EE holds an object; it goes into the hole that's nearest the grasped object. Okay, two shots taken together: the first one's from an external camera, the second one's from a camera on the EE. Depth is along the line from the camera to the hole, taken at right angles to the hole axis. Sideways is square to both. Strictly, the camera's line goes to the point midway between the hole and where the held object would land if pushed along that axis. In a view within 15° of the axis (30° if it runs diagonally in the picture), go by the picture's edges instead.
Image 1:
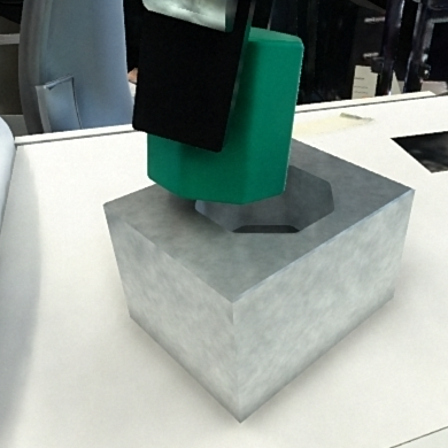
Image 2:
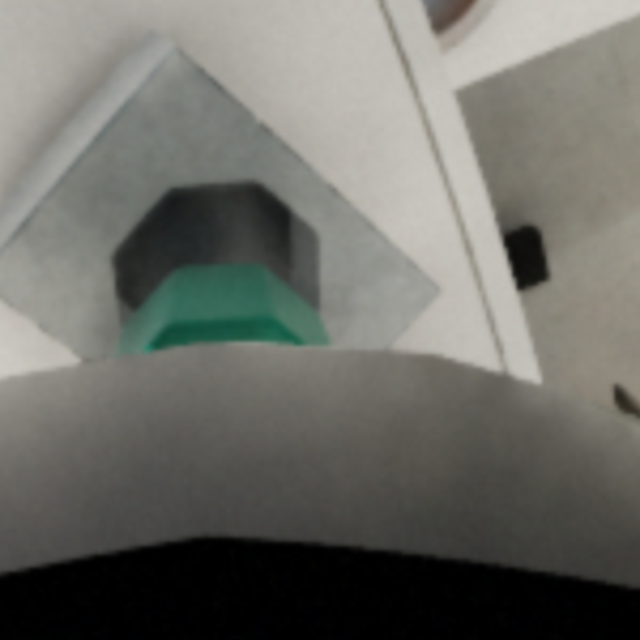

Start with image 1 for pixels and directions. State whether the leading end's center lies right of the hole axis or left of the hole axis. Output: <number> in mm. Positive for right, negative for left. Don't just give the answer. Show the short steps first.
Leading end at (218, 177), hole at (265, 195)
Gap along the axis ≈ 5.3 mm
Pushed straight in, it lands at (219, 193)
Its miss has a component of 45.4 px left
Scale that way ≈ 3.33 px/mm
Offset = 45.4 / 3.33 = 13.6 mm
Answer: -13.6
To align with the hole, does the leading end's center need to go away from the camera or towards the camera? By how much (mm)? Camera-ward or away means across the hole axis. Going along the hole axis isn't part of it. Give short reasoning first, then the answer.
Image 1: leading end at (218, 177), hole at (265, 195)
Image 2: leading end at (223, 360), hole at (218, 285)
Let g be the gap along the axis, d the offset away from image 1's camera, and s the offset to the right in image 1
s ≈ -13.6 mm
In image 1 it looks 5.1 mm out along the axis: 0.87 g + 0.5 d + 0.03 s = 5.1
In image 2 it looks -5.6 mm across the axis (right is positive): -0.96 d + 0.28 s = -5.6
Solving: g = 5.3 mm, d = 1.9 mm
Answer: Towards, 1.9 mm
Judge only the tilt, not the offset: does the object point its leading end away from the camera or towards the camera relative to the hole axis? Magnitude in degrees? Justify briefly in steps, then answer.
If it were straight, the object would be seen about 62° from end-on
It's seen about 69° from end-on
Its tail end leans 69 - 62 = 7° away from the camera, so its leading end points towards the camera
Answer: Towards, 7°
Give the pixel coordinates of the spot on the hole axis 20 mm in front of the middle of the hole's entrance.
(264, 132)
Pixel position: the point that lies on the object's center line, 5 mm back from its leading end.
(219, 161)
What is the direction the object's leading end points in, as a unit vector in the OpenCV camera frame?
[-0.13, 0.88, 0.47]
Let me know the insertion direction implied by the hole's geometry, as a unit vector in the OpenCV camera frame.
[-0.02, 0.81, 0.59]
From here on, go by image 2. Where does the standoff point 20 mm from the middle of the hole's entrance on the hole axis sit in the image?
(236, 322)
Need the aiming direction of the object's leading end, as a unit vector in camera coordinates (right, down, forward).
[0.04, -0.29, 0.96]
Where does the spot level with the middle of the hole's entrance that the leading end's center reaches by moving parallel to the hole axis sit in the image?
(219, 349)
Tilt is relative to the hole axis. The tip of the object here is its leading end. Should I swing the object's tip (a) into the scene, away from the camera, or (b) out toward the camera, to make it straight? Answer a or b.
b
